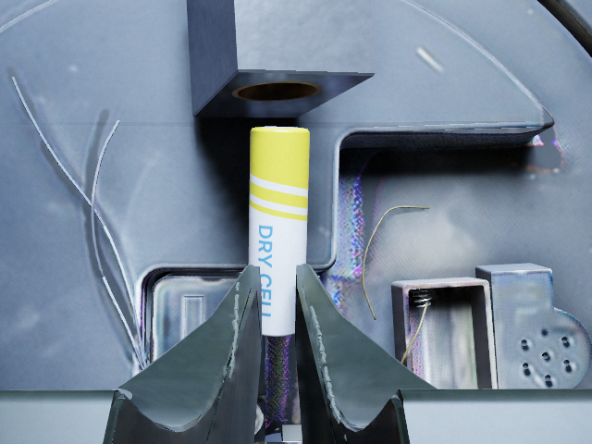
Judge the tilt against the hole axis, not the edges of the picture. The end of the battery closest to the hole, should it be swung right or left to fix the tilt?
It should be swung left.
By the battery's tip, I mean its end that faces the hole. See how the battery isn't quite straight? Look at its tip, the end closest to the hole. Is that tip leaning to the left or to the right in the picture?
Right
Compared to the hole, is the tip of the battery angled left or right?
Right.
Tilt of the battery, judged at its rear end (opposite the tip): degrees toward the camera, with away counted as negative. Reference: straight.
-11°
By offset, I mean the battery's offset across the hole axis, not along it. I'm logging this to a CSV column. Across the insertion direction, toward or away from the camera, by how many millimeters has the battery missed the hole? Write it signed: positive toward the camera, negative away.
8.3
